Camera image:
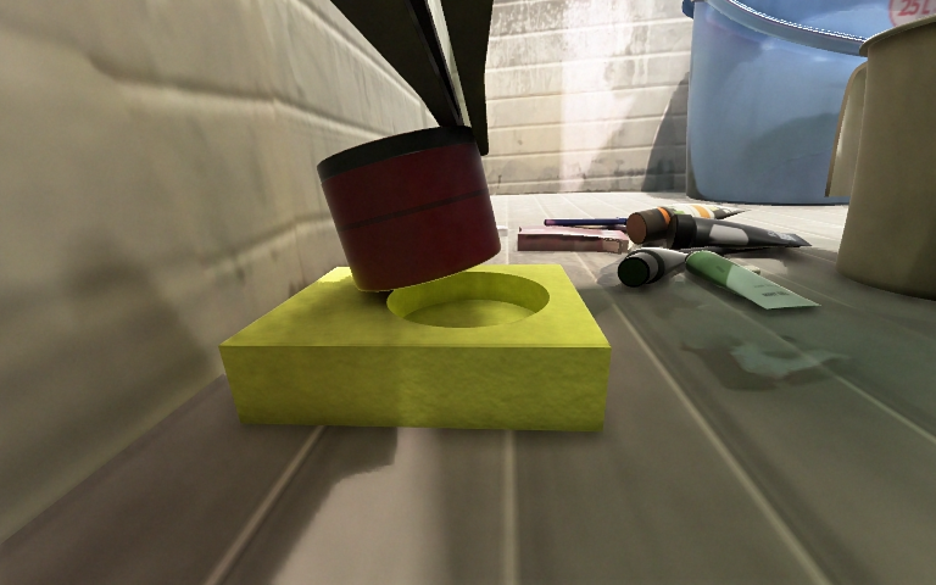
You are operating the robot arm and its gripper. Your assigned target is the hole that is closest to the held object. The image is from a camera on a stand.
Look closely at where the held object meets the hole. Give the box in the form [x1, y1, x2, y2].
[200, 50, 570, 420]
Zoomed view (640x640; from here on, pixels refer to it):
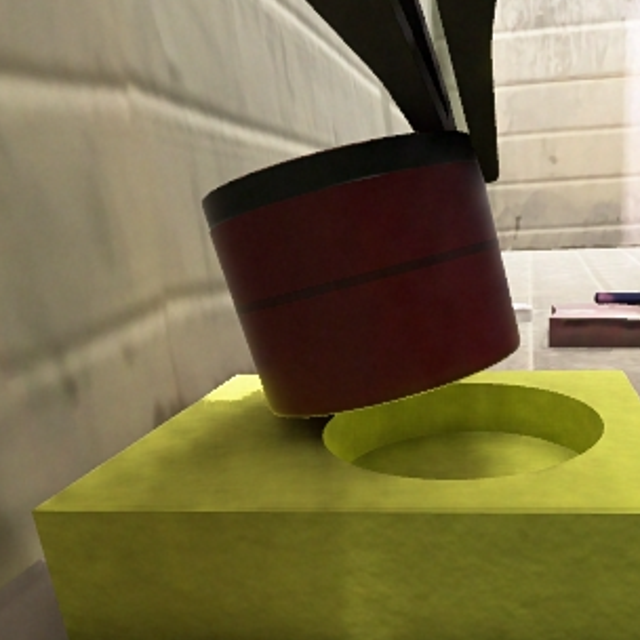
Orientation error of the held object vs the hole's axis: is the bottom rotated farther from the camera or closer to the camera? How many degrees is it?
4.8° closer
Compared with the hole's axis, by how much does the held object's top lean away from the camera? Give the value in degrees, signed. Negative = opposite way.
4.8
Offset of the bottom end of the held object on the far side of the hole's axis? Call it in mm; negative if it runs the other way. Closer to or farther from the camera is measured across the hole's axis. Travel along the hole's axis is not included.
13
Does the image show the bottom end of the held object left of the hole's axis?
yes
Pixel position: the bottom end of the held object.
[397, 374]
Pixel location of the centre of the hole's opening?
[463, 421]
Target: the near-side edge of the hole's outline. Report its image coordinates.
[474, 479]
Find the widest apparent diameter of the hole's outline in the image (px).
281
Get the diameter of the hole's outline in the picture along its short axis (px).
96
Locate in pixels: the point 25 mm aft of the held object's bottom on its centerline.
[370, 279]
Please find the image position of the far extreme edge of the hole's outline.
[455, 383]
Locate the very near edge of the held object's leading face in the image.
[389, 404]
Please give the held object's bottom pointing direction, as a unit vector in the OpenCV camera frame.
[0.24, 0.94, 0.26]
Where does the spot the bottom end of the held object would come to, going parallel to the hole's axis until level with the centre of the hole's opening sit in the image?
[399, 409]
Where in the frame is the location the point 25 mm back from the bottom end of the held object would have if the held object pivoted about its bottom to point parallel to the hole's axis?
[390, 276]
